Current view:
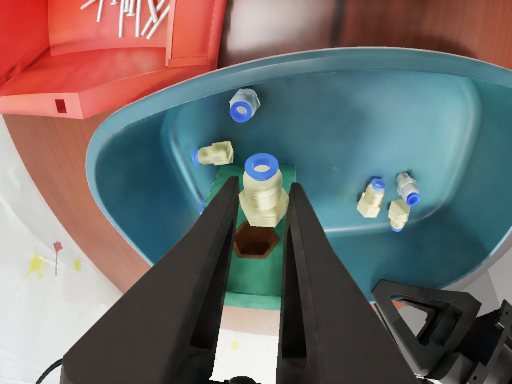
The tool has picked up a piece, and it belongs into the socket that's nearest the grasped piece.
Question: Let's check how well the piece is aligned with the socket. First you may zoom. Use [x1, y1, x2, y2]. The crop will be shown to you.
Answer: [170, 130, 360, 320]
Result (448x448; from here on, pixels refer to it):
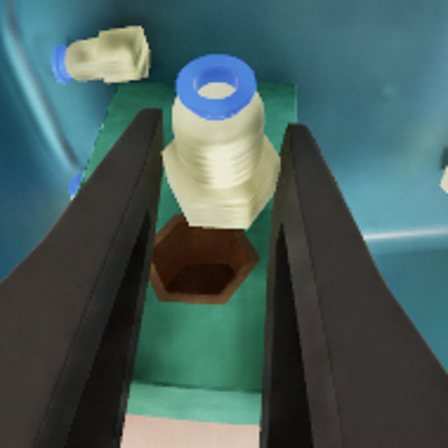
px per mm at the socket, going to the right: 5.0
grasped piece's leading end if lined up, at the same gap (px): (187, 187)
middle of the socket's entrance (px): (198, 256)
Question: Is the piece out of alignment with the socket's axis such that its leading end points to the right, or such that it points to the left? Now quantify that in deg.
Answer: 0°
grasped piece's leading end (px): (222, 186)
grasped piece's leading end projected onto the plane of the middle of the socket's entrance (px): (228, 256)
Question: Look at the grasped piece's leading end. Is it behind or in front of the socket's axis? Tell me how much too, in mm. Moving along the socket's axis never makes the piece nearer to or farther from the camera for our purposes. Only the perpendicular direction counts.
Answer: in front, 1 mm
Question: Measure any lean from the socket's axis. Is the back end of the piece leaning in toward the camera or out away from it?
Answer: toward
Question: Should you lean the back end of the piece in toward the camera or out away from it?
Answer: away
